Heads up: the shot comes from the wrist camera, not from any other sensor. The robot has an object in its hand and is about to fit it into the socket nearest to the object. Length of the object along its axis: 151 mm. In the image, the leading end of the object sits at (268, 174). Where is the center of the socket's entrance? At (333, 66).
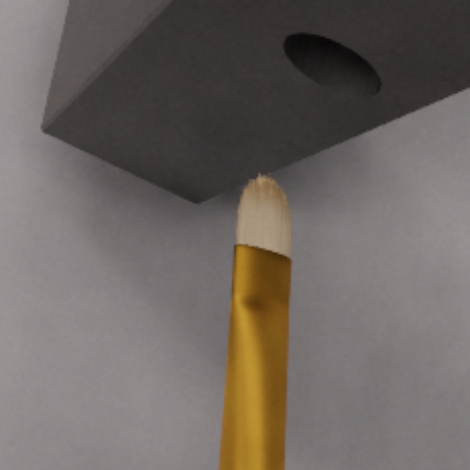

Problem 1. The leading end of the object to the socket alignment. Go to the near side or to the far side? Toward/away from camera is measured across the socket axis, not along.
Near side

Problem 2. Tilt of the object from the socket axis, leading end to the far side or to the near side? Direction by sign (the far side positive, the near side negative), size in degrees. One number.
5

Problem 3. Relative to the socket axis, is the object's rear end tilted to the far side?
No

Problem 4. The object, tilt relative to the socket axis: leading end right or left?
Left

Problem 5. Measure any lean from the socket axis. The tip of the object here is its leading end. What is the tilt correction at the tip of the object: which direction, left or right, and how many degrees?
Right, 12°
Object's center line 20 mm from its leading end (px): (258, 363)
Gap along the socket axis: 11.2 mm
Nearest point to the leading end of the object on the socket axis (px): (303, 177)
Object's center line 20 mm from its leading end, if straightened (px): (220, 360)
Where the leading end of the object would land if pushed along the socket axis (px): (296, 66)
